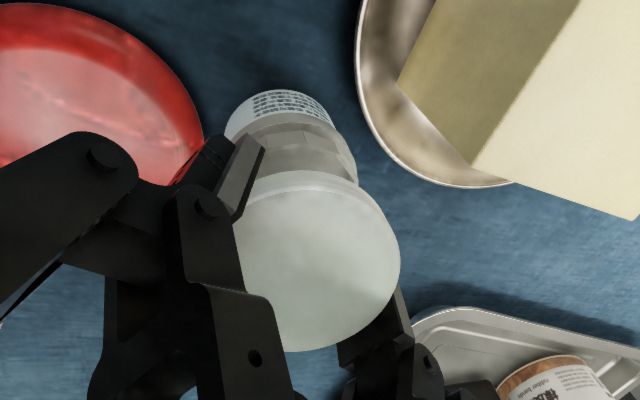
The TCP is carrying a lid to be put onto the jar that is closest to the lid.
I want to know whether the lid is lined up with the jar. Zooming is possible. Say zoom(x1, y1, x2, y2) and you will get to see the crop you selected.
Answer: zoom(60, 0, 430, 370)
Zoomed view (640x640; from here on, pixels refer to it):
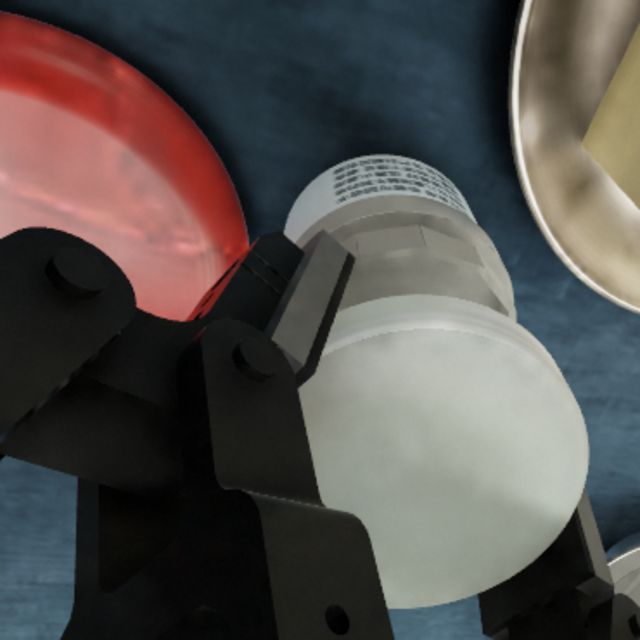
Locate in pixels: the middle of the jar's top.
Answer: (404, 352)
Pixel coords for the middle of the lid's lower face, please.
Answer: (412, 442)
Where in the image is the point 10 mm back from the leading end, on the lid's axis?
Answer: (418, 481)
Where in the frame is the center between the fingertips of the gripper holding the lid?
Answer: (415, 377)
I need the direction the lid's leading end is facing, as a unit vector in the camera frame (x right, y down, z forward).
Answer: [-0.14, -0.47, 0.87]
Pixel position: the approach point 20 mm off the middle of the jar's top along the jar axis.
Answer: (419, 418)
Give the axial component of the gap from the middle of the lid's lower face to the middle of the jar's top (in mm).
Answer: 28.4
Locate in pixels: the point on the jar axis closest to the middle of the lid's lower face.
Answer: (426, 452)
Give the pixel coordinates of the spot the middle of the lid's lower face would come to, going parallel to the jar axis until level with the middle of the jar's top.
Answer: (392, 342)
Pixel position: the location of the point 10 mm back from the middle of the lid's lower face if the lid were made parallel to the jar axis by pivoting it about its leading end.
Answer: (421, 487)
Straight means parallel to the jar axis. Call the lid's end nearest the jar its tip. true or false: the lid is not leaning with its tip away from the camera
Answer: false
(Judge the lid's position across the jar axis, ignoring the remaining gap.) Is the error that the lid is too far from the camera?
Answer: No
